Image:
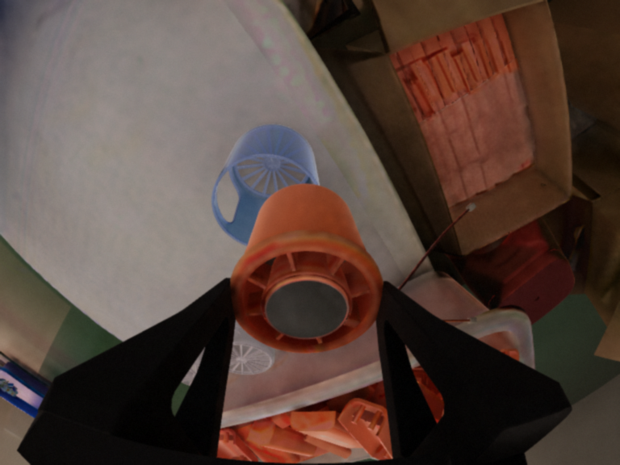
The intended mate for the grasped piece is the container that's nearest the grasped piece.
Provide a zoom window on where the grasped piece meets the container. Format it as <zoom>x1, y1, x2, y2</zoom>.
<zoom>170, 80, 450, 360</zoom>
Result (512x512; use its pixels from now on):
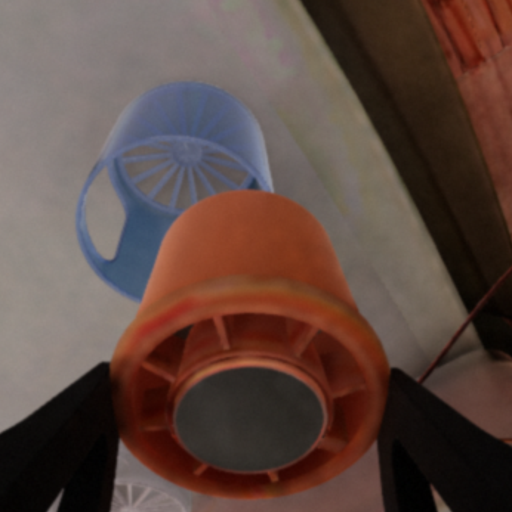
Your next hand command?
Tilt the grasped piece's rear end 6° farther from the camera, pivoting on its leading end. Shift the grasped piece 19.7 mm left and 9.8 mm closer to the camera. Then slide it straight in.
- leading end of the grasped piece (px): (246, 271)
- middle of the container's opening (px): (175, 231)
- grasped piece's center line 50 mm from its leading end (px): (249, 393)
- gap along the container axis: 4.4 mm
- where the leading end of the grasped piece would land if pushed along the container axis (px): (246, 263)
